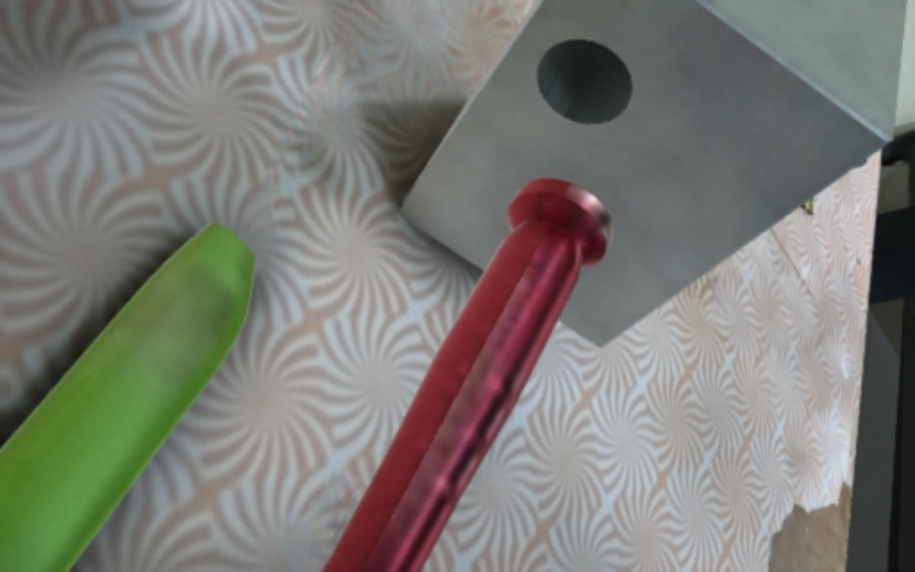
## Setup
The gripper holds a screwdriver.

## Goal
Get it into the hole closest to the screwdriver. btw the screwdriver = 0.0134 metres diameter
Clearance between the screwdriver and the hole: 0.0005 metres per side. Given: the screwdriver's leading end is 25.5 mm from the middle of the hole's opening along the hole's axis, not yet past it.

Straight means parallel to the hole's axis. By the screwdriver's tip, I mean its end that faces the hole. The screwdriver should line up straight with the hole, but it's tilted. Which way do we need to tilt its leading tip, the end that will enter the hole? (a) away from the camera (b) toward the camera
a
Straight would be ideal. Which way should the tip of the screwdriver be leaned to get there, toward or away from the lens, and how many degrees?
Away from the lens, 5°
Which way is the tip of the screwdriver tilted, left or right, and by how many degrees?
Right, 3 degrees
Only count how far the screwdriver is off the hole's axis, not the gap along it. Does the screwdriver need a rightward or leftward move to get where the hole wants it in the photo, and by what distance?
Leftward, 5.5 mm
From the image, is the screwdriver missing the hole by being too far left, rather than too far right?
No
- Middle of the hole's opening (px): (583, 83)
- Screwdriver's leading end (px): (566, 212)
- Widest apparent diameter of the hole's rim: 99 px
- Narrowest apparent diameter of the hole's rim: 81 px
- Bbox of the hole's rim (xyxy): [536, 39, 632, 124]
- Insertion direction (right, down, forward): [0.37, -0.71, 0.60]
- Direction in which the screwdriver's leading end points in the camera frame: [0.44, -0.73, 0.53]
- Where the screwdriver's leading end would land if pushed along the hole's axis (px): (617, 99)
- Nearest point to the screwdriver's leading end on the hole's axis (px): (527, 194)
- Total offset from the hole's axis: 5.5 mm
